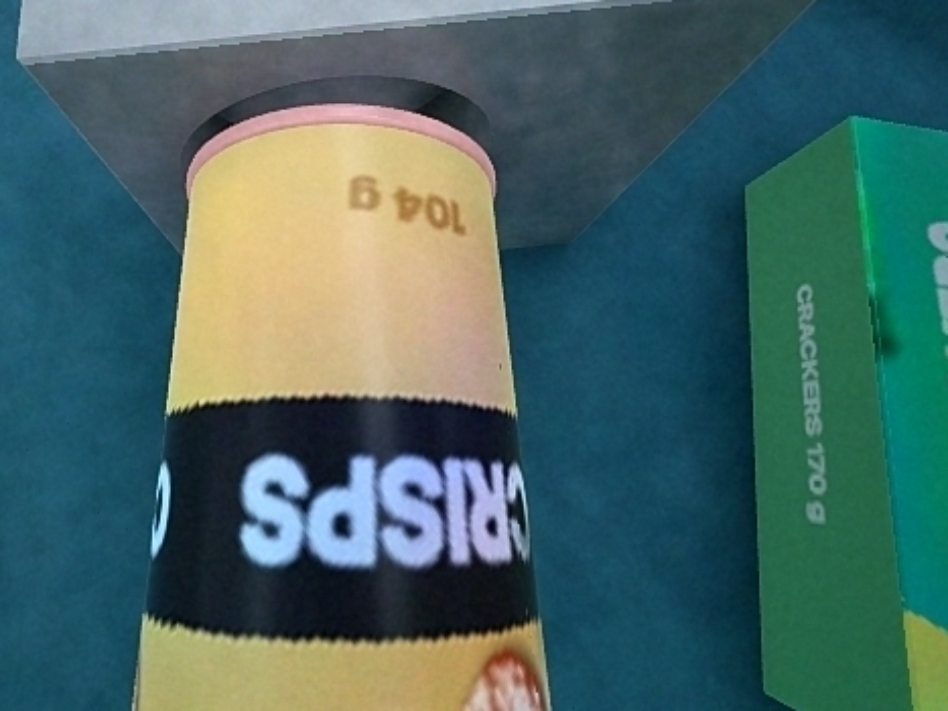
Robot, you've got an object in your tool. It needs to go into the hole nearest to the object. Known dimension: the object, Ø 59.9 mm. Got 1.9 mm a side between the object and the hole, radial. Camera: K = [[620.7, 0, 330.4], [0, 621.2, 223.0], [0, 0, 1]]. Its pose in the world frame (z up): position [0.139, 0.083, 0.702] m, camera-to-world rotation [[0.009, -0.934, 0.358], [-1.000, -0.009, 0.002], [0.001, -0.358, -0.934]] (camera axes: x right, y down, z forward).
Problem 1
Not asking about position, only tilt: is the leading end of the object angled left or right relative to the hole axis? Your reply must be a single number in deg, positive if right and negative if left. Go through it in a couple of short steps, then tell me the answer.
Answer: Leading end at [340, 191]
50 mm back along its center line: [340, 457]
If it were straight, that would be at [369, 456]
The difference has a component of 28.2 px left
At about 5.91 px/mm, that's 28.2 / 5.91 = 4.8 mm
Its tail end leans asin(4.8 / 50) = 6° that way, so its leading end points right
Answer: 6

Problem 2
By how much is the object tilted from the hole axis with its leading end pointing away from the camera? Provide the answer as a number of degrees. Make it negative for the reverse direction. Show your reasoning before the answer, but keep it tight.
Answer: If it were straight, the object would be seen about 66° from end-on
It's seen about 62° from end-on
Its tail end leans 66 - 62 = 4° closer to the camera, so its leading end points farther from the camera
Answer: 4

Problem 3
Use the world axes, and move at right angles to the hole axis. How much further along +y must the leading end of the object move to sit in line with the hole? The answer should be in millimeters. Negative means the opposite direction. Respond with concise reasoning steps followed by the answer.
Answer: Move right ≈ -0.1 mm, along [0.10, -0.99, 0.06]
Move farther from the camera ≈ 2.8 mm, along [0.01, -0.06, -1.00]
y: -0.1 × -0.99 + 2.8 × -0.06 = -0.1 mm
Answer: -0.1

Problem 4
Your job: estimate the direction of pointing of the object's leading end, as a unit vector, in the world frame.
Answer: [1.00, 0.00, -0.07]

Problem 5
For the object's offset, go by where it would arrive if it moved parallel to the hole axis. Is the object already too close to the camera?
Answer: Yes

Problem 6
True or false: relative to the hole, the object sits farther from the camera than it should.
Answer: False

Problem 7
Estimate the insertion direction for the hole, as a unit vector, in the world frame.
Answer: [0.99, 0.10, 0.00]

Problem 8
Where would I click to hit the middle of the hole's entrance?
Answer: [337, 164]

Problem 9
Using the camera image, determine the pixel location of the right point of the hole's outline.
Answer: [489, 148]

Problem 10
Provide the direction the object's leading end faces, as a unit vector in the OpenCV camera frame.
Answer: [0.01, -0.91, 0.42]

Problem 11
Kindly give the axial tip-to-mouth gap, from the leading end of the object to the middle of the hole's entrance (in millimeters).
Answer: 7.2 mm

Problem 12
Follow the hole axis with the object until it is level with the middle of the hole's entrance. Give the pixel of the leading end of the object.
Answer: [337, 158]
